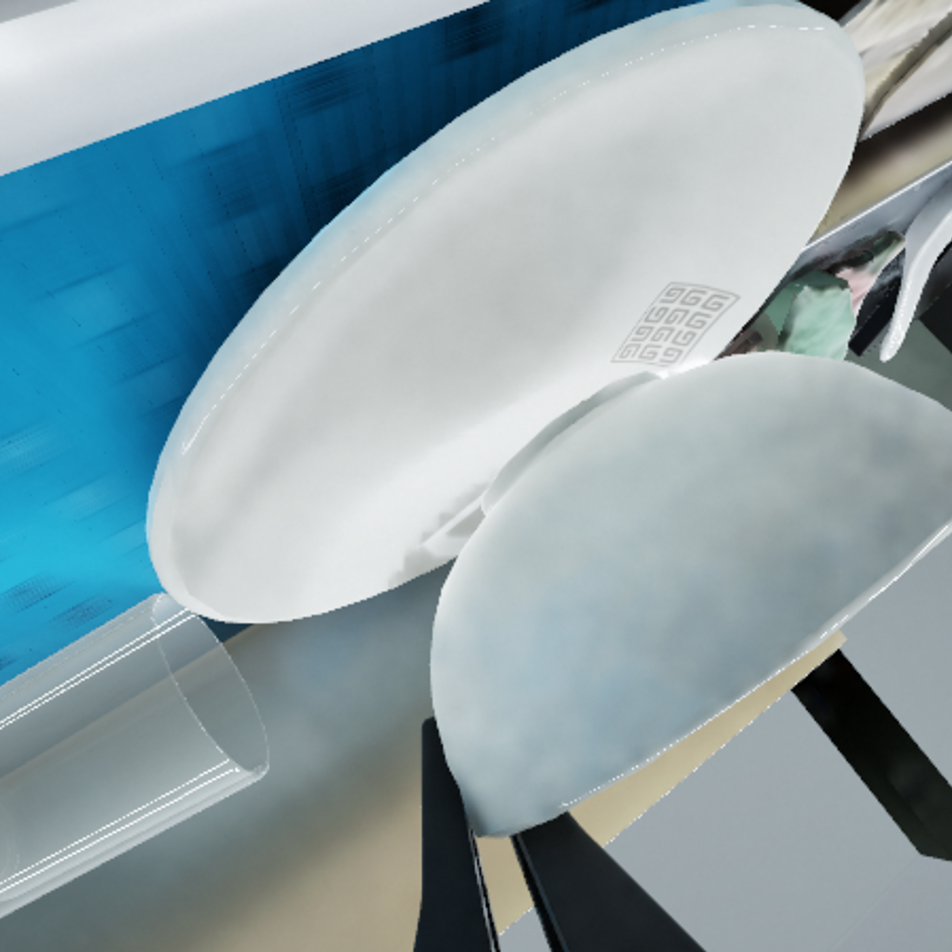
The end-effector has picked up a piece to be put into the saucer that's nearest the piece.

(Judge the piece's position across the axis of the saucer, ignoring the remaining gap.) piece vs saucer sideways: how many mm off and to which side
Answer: 0.8 mm, left
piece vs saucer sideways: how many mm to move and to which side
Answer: 0.8 mm, right
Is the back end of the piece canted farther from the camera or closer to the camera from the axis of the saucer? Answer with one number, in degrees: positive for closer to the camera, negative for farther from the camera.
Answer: -0.7
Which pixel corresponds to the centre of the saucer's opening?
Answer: (544, 406)
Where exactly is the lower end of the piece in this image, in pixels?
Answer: (569, 445)
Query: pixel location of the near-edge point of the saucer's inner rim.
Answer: (403, 222)
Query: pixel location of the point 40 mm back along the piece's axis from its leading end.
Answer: (690, 601)
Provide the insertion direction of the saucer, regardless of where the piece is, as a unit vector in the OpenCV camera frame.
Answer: [-0.59, -0.78, 0.20]
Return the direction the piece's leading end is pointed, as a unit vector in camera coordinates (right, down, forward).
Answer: [-0.59, -0.79, 0.19]
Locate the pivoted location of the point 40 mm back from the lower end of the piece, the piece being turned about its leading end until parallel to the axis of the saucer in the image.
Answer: (690, 601)
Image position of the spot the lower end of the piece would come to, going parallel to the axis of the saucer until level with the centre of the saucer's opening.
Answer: (539, 407)
